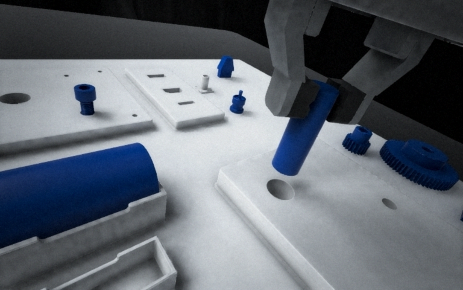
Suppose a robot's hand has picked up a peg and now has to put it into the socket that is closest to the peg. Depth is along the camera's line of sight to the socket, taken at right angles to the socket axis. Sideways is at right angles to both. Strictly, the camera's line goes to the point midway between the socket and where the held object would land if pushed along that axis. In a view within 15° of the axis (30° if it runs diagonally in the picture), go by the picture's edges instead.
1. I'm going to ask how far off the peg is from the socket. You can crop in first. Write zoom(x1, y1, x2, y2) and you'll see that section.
zoom(200, 60, 370, 230)
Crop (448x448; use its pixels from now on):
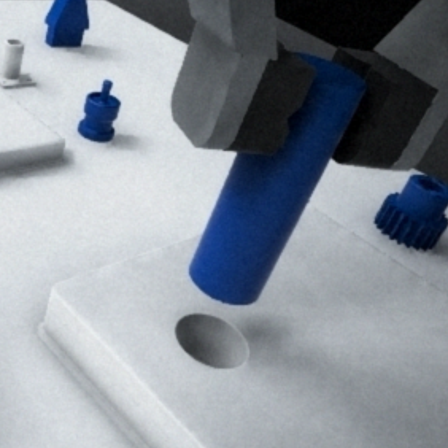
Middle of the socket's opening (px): (212, 339)
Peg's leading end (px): (223, 281)
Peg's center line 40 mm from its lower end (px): (301, 114)
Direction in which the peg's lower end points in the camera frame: [-0.24, 0.81, 0.53]
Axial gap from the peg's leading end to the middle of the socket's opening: 14 mm
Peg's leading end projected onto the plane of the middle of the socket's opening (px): (203, 327)
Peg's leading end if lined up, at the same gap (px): (232, 293)
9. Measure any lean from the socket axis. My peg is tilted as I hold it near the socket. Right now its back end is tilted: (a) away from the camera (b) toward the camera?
a
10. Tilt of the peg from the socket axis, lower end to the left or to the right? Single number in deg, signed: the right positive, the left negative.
-1
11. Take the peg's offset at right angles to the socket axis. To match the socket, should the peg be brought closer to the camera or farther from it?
Closer
